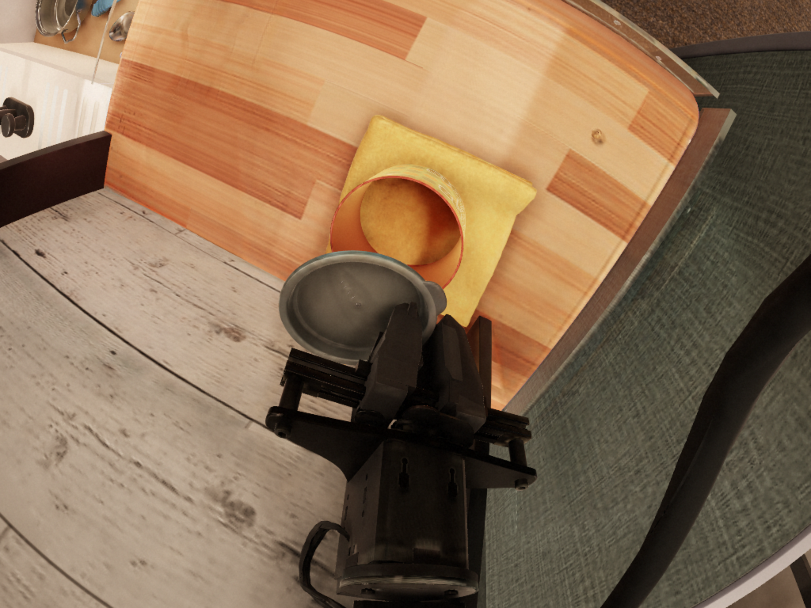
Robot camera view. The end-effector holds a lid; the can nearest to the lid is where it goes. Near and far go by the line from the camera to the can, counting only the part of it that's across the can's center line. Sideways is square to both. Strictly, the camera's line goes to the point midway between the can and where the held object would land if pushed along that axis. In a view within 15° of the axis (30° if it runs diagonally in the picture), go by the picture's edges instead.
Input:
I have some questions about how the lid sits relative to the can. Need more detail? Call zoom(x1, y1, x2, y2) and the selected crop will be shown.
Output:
zoom(190, 100, 480, 390)
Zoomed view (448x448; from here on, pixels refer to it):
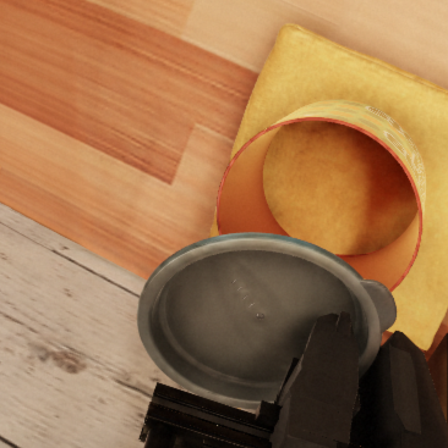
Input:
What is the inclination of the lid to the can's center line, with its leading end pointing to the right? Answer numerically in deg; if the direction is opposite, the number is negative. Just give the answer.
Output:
-18
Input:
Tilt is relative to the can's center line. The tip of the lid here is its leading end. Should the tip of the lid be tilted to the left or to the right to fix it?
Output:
The tip should be tilted to the right.
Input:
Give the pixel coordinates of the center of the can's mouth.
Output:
[316, 221]
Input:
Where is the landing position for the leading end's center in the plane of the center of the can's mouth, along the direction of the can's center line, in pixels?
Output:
[283, 278]
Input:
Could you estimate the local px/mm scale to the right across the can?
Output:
3.3
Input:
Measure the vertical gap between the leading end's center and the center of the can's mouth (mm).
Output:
29 mm
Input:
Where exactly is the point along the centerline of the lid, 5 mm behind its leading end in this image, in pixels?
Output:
[258, 331]
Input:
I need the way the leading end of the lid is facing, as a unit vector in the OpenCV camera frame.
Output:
[-0.02, -0.70, 0.72]
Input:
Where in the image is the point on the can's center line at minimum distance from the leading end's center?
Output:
[296, 254]
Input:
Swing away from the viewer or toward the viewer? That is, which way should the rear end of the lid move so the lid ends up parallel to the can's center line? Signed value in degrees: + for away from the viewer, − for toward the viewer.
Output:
-11
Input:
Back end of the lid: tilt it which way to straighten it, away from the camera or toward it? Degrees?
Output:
Toward the camera, 11°
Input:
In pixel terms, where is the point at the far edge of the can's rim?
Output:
[269, 298]
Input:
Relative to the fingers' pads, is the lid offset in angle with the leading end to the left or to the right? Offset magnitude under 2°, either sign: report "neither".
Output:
left
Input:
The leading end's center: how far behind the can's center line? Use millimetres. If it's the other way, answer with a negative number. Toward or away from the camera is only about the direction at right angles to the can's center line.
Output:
22
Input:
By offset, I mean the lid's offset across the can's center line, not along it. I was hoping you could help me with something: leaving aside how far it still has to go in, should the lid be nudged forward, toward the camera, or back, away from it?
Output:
forward
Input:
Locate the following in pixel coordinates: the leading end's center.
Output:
[260, 318]
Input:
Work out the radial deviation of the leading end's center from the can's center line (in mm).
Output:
22 mm
